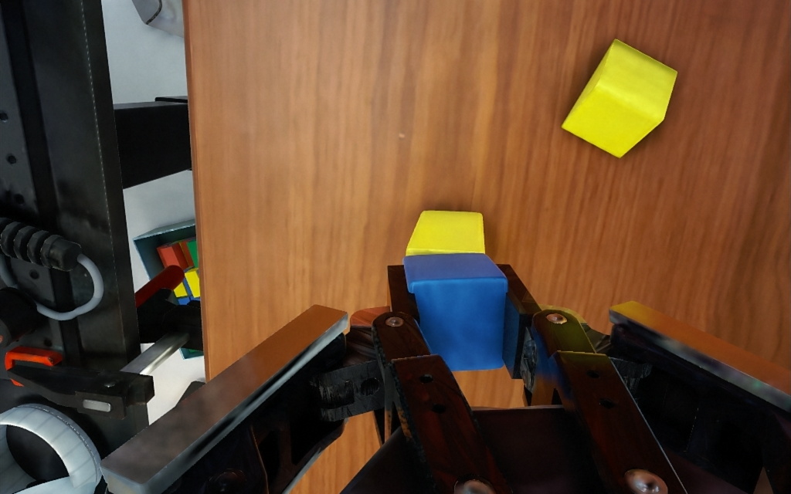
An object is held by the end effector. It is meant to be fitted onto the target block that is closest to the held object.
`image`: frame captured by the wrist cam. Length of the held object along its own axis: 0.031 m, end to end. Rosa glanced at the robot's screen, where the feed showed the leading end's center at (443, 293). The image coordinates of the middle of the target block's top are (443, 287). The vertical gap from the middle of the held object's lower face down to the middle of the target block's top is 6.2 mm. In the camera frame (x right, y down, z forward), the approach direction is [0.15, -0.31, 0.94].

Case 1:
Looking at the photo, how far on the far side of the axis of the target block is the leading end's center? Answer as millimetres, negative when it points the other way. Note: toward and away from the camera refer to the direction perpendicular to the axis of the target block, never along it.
-0.5
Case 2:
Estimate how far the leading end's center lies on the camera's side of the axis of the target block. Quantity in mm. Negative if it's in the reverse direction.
0.5
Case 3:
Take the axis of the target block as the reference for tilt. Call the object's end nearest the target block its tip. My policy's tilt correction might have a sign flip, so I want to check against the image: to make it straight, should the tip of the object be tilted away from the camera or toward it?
The tip should be tilted toward the camera.
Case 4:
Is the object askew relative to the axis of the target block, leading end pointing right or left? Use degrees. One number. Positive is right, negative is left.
-11
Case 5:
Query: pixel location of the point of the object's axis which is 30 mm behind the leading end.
(457, 326)
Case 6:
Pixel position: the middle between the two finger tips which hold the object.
(445, 290)
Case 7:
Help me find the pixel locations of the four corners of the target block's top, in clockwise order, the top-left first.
(405, 248), (485, 252), (481, 325), (404, 320)
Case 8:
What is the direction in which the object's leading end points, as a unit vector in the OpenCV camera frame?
[-0.05, -0.24, 0.97]
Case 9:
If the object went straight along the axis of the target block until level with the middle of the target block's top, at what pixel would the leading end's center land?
(444, 286)
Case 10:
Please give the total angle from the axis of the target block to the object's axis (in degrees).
12 deg
